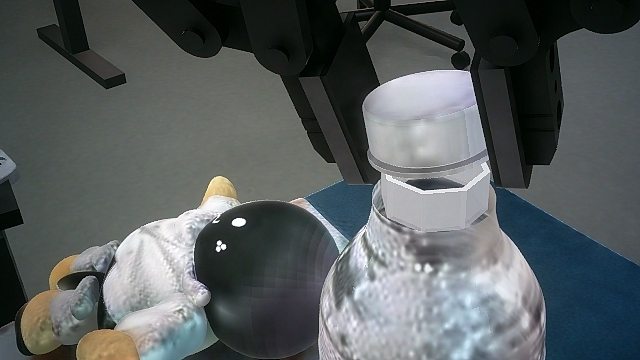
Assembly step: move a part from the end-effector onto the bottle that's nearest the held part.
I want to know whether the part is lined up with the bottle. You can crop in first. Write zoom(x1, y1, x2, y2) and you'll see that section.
zoom(330, 70, 550, 290)
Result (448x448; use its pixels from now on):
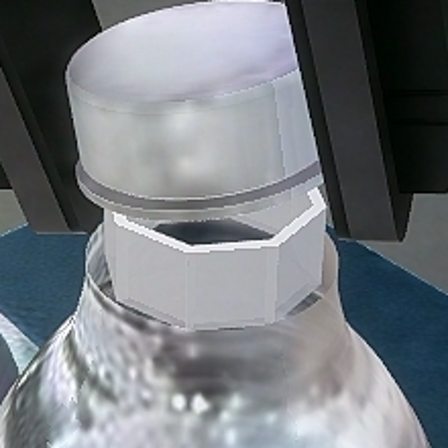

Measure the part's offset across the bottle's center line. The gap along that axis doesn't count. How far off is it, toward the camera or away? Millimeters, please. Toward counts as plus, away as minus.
-2 mm

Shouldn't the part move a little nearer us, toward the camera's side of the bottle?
Yes

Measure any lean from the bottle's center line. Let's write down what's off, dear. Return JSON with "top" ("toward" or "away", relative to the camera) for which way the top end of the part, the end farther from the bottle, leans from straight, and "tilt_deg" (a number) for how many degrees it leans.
{"top": "away", "tilt_deg": 5}

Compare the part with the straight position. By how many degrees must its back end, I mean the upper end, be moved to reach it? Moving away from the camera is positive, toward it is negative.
-5°

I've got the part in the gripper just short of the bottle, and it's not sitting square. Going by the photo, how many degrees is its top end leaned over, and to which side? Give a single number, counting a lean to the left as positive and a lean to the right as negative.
8°

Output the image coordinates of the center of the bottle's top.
(212, 191)

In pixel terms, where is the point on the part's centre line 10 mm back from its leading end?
(200, 78)

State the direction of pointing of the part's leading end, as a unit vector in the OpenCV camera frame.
[0.19, 0.88, 0.44]

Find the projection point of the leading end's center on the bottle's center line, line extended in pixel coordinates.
(213, 166)

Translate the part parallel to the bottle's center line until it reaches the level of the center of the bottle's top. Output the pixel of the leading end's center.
(211, 183)
